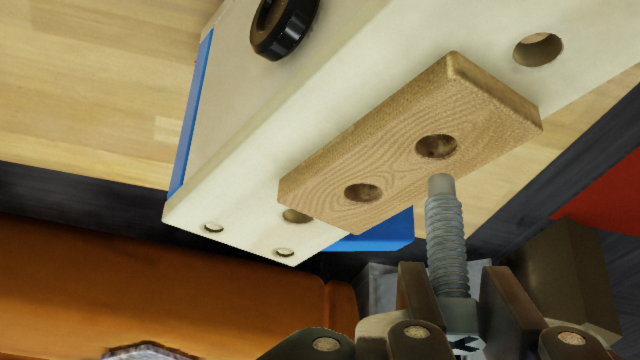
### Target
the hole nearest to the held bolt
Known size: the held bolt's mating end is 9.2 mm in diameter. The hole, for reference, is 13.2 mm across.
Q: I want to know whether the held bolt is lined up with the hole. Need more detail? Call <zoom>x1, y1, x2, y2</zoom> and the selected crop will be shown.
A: <zoom>350, 100, 540, 290</zoom>
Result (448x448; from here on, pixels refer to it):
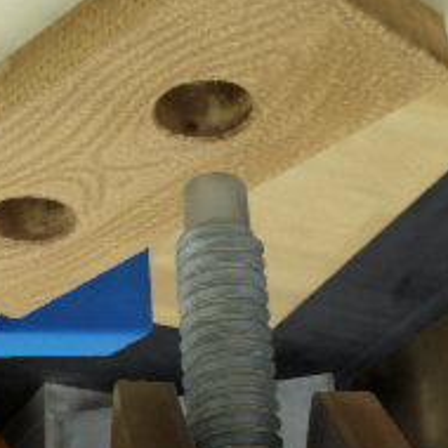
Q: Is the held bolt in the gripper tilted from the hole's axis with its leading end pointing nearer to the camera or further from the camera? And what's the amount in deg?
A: 0°
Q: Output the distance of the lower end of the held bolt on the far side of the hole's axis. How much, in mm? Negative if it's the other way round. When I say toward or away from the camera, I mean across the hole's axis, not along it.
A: 1.8
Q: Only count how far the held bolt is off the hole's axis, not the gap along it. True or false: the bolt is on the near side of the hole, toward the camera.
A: False
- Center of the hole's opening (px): [204, 111]
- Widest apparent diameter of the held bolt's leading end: 65 px
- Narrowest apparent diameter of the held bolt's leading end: 35 px
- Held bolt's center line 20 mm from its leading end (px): [224, 322]
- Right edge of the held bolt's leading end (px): [246, 185]
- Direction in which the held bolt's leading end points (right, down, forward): [0.04, -0.83, 0.55]
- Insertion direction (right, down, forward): [0.04, -0.83, 0.55]
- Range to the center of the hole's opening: 19.4 cm
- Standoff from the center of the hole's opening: 11.2 mm
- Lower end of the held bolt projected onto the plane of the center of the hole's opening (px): [207, 119]
